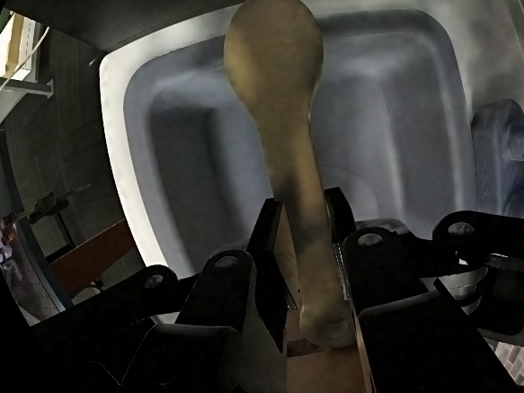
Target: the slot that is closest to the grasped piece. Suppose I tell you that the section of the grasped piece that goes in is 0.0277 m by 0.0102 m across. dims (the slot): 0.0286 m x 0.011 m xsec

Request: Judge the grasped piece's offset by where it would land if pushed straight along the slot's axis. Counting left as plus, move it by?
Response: 14.2 mm
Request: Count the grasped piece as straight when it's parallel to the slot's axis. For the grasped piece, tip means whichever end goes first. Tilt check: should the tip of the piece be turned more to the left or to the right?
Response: right
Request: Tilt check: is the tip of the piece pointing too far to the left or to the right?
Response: left
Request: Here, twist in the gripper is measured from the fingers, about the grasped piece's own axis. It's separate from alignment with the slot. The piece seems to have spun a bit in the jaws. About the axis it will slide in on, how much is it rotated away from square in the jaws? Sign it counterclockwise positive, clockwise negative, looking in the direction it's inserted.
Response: -4.5°
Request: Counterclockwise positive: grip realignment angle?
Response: +4.5°
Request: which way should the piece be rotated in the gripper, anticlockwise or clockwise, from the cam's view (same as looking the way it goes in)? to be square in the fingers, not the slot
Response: anticlockwise
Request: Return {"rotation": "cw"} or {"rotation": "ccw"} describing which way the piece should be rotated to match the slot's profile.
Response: {"rotation": "ccw"}
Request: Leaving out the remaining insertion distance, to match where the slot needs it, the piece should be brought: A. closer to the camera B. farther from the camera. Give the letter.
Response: B
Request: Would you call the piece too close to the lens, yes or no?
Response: Yes
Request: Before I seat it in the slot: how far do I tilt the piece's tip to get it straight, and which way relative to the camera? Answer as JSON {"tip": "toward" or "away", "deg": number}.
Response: {"tip": "away", "deg": 7.9}
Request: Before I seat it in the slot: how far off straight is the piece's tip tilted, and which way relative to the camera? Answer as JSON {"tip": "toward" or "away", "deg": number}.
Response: {"tip": "toward", "deg": 7.9}
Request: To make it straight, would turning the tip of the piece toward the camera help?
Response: No
